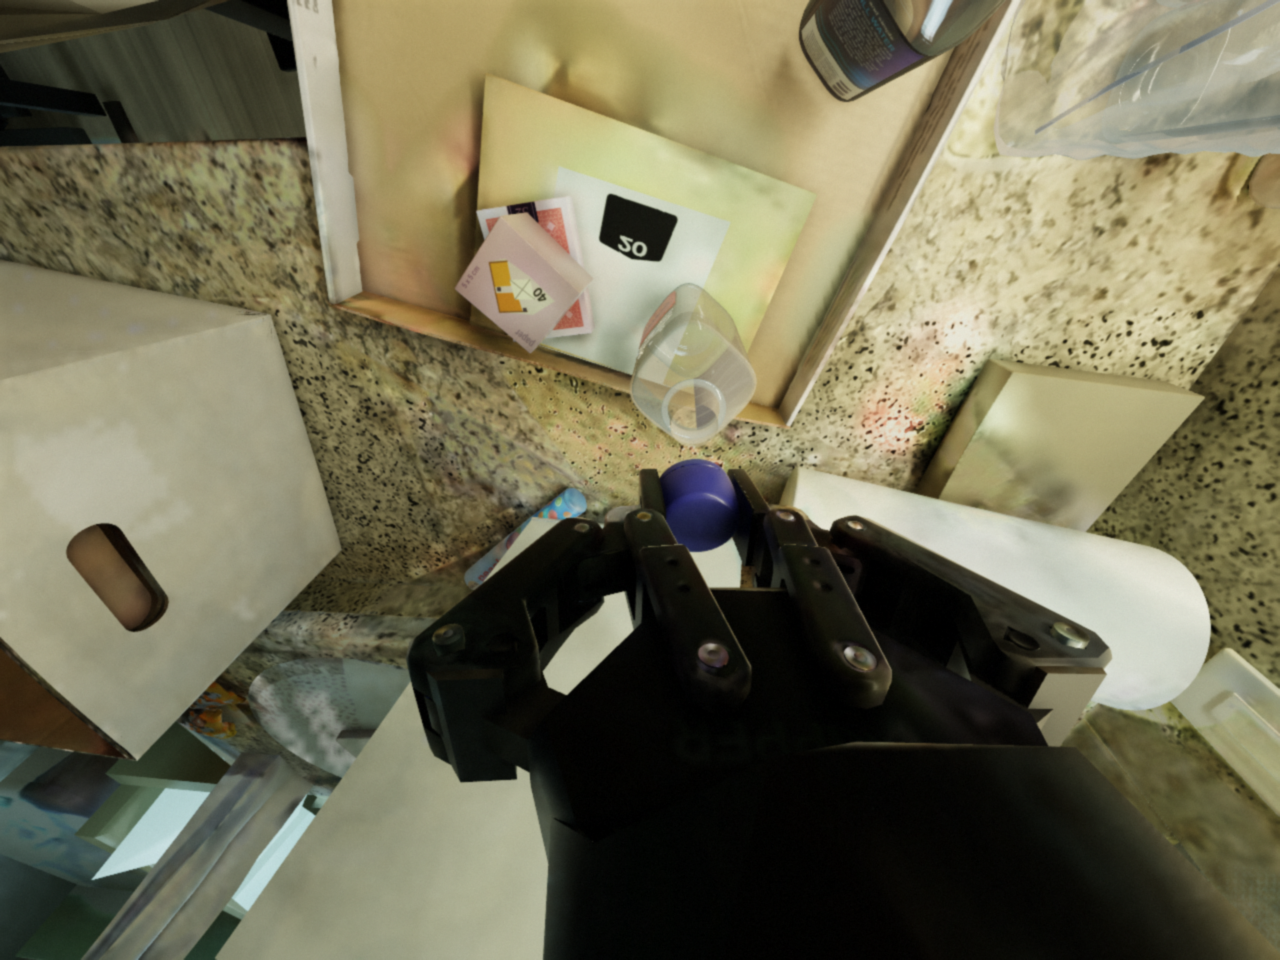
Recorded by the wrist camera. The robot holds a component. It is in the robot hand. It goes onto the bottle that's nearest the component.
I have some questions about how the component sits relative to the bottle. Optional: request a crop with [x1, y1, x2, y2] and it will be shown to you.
[560, 340, 760, 540]
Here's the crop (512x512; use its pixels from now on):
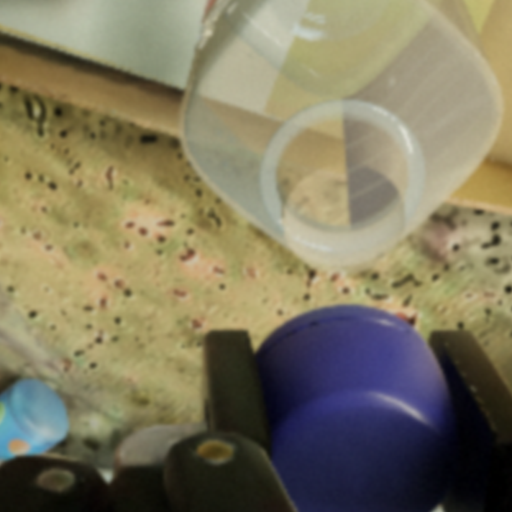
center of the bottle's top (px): [344, 221]
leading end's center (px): [338, 379]
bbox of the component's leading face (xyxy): [244, 300, 434, 450]
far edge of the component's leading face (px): [342, 450]
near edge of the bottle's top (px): [341, 163]
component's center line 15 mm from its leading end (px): [351, 444]
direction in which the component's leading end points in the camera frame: [-0.02, -0.60, 0.80]
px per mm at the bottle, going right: 5.4
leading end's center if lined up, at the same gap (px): [352, 363]
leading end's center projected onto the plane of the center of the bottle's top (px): [332, 235]

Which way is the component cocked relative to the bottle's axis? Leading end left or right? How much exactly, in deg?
5.5° left

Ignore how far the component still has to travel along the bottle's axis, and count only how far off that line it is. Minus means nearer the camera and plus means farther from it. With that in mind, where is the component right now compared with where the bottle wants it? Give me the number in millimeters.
+3 mm

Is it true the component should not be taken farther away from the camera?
Yes

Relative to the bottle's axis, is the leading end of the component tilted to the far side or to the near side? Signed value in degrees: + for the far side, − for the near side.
-3.6

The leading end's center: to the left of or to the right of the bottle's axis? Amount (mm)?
2 mm left

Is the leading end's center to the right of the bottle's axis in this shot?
no
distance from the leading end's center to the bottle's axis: 4 mm
